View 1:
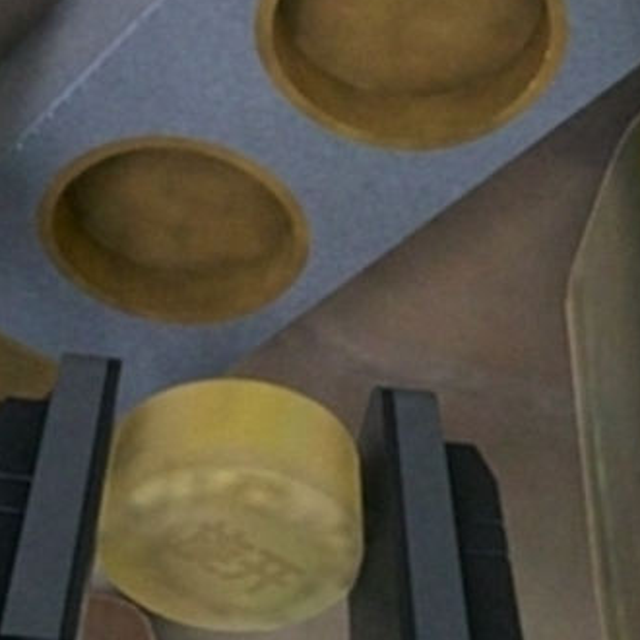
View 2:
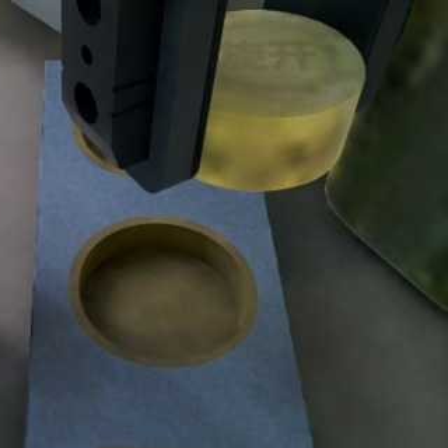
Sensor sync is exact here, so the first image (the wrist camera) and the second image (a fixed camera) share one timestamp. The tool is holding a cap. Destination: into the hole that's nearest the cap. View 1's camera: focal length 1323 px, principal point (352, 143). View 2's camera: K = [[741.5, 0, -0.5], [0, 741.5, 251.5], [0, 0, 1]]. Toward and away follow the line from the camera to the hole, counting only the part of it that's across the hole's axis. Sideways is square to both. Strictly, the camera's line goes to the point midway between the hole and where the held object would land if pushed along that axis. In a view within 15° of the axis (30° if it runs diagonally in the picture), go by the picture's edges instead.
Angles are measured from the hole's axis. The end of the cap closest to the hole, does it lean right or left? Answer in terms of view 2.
It leans right.
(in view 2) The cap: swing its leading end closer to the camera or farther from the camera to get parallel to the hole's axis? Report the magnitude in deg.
3° farther
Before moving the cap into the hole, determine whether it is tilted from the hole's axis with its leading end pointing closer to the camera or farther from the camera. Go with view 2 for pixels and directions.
Closer
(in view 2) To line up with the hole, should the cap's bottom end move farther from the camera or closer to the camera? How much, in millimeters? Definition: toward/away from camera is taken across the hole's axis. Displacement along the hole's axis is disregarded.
9 mm closer
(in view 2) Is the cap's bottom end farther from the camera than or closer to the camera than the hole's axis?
Farther
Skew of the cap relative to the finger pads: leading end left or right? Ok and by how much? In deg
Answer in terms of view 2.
1° right
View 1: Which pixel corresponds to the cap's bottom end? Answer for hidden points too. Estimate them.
(232, 459)
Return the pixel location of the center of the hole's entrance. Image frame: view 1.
(173, 236)
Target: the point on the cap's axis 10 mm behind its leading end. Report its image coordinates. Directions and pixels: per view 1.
(227, 529)
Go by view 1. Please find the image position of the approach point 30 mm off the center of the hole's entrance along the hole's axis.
(143, 412)
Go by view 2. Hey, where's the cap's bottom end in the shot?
(244, 133)
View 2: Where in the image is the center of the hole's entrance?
(161, 286)
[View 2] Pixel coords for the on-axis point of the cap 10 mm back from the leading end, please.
(256, 83)
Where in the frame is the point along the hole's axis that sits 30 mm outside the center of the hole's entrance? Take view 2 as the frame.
(185, 183)
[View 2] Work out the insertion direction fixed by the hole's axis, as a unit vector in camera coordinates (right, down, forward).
[0.04, 0.61, 0.79]
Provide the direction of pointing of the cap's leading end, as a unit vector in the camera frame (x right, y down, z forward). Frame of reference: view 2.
[0.07, 0.67, 0.74]
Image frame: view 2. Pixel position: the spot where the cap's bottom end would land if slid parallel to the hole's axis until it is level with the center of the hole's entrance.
(206, 262)
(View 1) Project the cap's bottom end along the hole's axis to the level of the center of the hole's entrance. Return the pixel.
(255, 245)
